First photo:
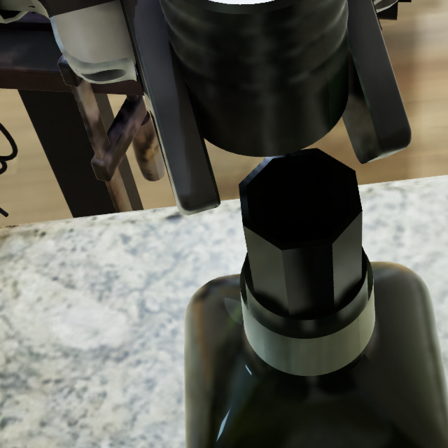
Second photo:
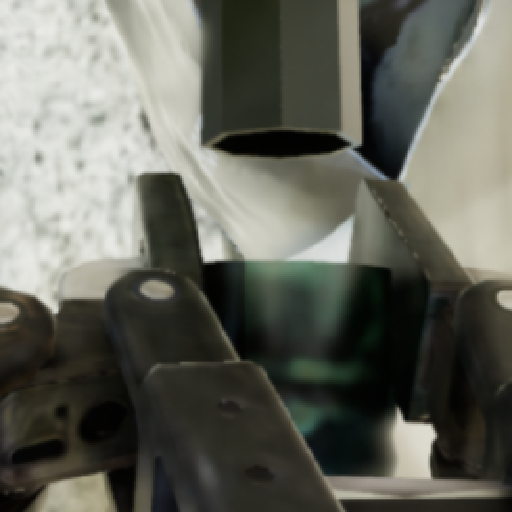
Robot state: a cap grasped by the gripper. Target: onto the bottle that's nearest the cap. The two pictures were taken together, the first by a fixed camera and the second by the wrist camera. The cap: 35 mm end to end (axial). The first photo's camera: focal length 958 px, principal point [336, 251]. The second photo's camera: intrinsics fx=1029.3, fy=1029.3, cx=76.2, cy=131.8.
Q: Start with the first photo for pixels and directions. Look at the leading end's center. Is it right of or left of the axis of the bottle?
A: left
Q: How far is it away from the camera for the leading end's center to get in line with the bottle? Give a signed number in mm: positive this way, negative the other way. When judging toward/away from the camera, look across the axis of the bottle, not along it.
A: -9.9
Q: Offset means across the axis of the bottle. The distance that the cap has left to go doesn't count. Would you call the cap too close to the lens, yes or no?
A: No
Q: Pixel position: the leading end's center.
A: [265, 90]
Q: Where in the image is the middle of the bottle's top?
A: [299, 197]
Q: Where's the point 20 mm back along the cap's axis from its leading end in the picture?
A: [256, 11]
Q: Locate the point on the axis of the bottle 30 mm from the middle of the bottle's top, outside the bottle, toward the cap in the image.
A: [291, 96]
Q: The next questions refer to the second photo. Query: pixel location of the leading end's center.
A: [283, 269]
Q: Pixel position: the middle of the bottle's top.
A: [280, 144]
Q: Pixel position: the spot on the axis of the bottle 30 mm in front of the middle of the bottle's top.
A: [283, 333]
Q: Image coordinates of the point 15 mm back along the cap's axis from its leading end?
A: [284, 373]
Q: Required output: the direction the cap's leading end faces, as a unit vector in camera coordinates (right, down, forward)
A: [0.03, -0.98, 0.21]
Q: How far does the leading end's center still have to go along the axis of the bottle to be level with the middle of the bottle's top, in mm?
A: 21.1 mm
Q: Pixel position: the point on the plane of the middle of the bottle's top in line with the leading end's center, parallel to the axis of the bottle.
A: [281, 130]
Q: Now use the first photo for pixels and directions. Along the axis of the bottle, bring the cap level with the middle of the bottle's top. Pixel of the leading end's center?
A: [273, 160]
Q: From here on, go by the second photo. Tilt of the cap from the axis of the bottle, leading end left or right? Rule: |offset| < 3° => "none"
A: none
